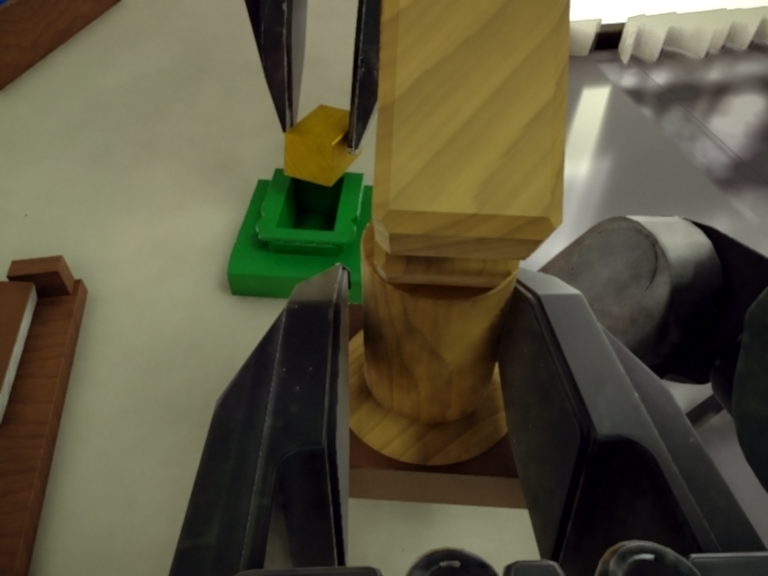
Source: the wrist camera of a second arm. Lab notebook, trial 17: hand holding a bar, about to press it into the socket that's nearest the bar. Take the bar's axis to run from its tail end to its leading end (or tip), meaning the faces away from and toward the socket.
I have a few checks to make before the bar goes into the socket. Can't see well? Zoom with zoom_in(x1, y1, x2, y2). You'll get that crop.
zoom_in(240, 60, 440, 260)
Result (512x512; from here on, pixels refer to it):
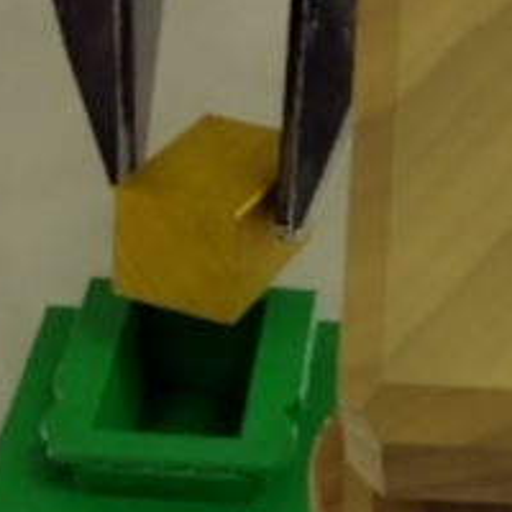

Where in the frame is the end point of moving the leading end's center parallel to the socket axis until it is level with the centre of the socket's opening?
x=218, y=308

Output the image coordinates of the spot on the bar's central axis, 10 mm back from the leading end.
x=218, y=192

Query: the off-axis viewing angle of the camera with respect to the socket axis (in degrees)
53°

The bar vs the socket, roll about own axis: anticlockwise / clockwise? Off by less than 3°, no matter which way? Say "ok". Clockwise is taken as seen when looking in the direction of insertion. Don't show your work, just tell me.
Clockwise

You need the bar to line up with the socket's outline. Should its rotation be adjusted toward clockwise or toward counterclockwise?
It should be adjusted toward counterclockwise.

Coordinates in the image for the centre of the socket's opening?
x=183, y=361

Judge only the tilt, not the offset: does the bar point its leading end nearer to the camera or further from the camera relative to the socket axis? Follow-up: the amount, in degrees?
Nearer, 7°

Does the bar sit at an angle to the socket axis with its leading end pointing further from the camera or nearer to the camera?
Nearer

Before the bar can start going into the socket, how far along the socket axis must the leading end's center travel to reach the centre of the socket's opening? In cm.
0.6 cm

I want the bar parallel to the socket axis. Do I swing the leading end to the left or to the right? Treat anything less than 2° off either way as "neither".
Right

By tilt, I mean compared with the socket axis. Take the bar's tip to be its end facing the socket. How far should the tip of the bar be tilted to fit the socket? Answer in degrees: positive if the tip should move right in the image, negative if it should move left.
+5°

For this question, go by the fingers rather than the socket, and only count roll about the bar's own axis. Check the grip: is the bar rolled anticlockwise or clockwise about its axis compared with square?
Clockwise

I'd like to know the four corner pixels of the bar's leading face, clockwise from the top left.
x=109, y=296, x=200, y=213, x=313, y=241, x=233, y=329

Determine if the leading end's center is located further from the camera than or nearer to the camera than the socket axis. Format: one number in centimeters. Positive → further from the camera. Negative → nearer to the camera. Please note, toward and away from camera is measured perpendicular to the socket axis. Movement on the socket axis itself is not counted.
+1.1

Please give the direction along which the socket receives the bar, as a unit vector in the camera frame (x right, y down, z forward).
[-0.02, 0.70, 0.72]

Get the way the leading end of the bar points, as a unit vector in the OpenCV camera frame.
[-0.10, 0.78, 0.62]

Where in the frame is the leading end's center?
x=216, y=267

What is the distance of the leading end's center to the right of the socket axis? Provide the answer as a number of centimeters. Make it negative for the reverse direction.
+0.5

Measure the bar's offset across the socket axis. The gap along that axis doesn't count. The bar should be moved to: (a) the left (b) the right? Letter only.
a

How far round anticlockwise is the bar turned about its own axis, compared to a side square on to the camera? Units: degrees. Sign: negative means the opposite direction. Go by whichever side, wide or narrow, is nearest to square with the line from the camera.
-23
